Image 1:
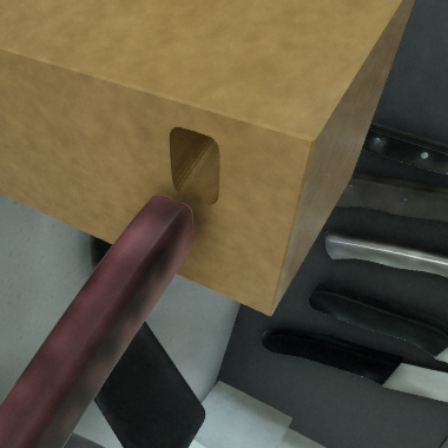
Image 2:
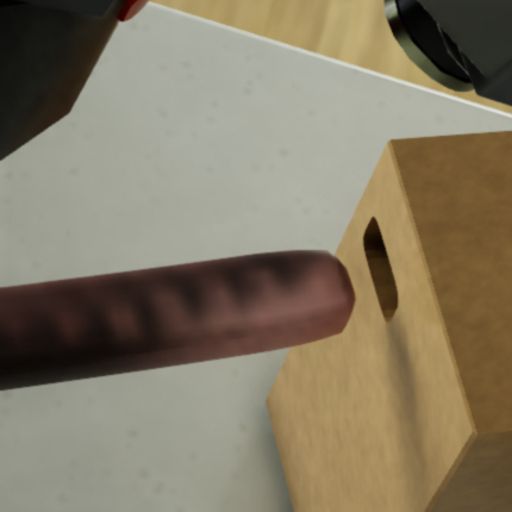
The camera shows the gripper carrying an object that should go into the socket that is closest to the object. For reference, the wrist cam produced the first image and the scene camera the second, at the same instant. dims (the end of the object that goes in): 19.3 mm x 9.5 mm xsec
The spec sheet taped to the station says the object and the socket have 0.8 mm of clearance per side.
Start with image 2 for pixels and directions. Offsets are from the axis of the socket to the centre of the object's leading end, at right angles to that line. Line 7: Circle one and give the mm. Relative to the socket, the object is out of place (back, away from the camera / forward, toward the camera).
Forward, toward the camera, 2.9 mm

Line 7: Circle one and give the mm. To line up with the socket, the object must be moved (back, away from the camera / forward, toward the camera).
Back, away from the camera, 2.9 mm

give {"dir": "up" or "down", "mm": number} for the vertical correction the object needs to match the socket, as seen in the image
{"dir": "up", "mm": 2.9}

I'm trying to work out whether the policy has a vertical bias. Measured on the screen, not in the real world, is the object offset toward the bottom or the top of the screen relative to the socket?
Bottom

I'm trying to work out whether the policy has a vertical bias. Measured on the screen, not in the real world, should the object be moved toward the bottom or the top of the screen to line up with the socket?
Top

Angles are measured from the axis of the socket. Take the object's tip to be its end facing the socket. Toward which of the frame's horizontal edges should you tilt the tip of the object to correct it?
Toward the bottom edge

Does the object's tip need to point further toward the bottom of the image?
Yes
